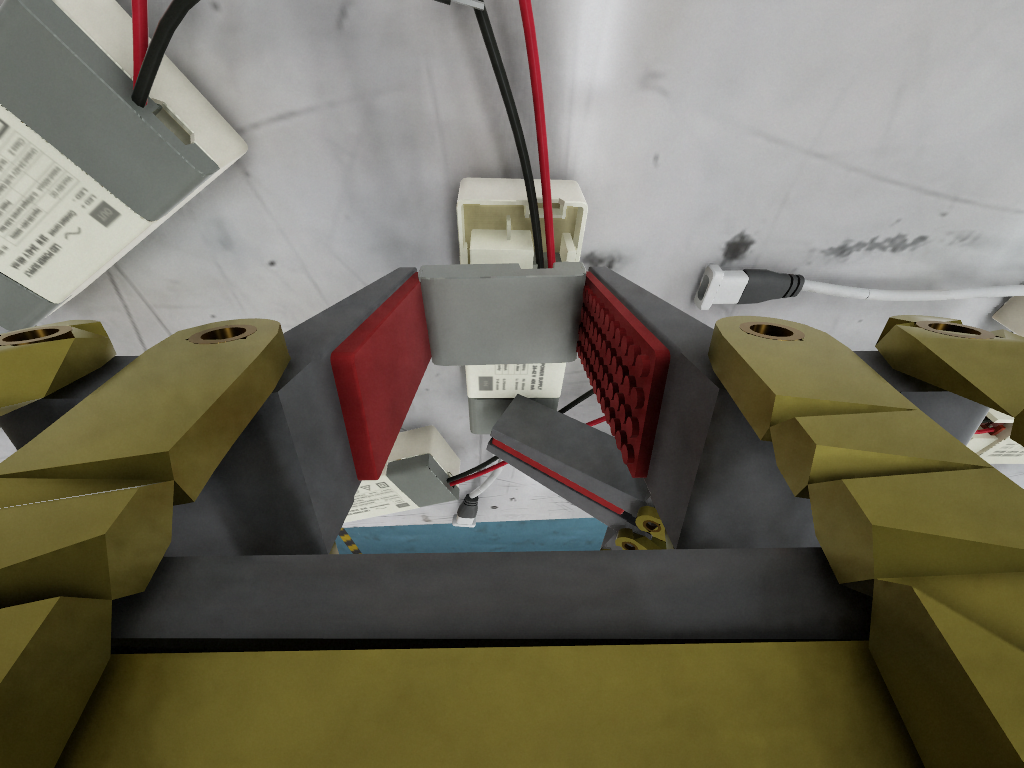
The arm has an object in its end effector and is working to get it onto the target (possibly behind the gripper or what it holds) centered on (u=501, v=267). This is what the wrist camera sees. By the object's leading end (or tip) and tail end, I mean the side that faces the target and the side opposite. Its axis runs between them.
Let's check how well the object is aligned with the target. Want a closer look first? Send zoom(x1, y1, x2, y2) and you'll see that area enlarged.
zoom(390, 190, 580, 380)
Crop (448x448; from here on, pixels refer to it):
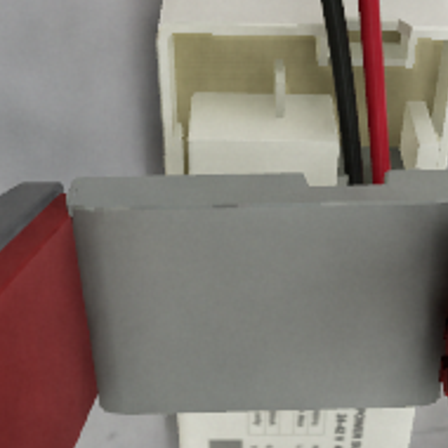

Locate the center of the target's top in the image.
(263, 183)

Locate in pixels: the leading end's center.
(266, 256)

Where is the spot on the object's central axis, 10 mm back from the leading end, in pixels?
(267, 295)

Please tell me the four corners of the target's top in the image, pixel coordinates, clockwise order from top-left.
(186, 137), (341, 140), (334, 226), (190, 224)

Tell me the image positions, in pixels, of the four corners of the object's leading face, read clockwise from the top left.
(107, 171), (419, 164), (406, 330), (129, 337)

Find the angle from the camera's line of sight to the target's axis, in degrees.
29 degrees

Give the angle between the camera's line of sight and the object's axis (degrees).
26 degrees

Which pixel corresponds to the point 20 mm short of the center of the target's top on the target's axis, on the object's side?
(265, 267)

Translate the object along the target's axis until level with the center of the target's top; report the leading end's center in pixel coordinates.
(263, 180)

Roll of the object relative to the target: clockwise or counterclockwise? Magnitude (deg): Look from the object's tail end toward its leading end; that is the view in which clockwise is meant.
counterclockwise, 2 degrees

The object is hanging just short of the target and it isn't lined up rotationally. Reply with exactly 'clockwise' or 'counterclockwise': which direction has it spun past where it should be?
counterclockwise

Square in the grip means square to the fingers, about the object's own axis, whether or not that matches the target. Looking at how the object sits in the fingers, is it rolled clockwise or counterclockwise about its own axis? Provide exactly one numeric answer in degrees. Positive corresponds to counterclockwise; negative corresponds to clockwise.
1

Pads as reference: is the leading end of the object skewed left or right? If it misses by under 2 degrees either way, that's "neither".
neither

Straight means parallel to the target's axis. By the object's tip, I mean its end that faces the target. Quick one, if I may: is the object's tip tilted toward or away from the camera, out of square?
Away

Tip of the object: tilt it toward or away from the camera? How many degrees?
Toward, 7°

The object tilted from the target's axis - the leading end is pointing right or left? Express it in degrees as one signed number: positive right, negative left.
0

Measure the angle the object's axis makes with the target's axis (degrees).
7 degrees
